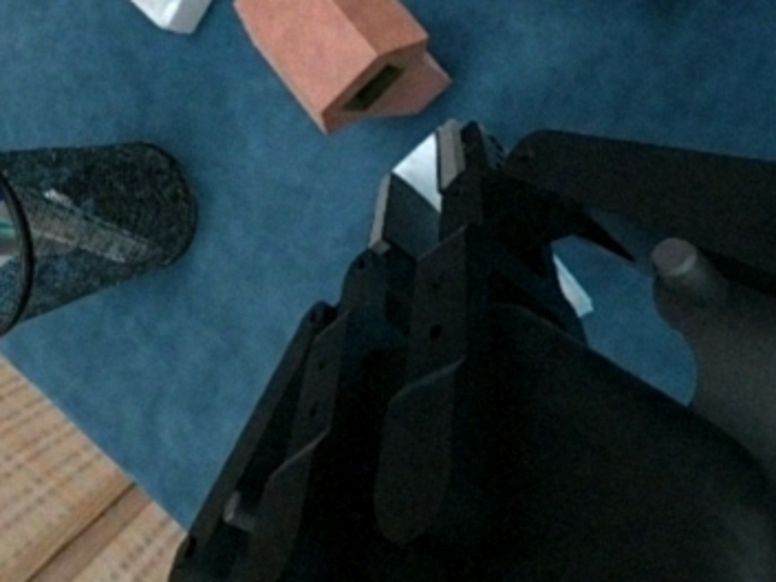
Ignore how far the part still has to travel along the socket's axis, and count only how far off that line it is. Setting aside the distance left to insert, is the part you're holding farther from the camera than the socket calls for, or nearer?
Farther
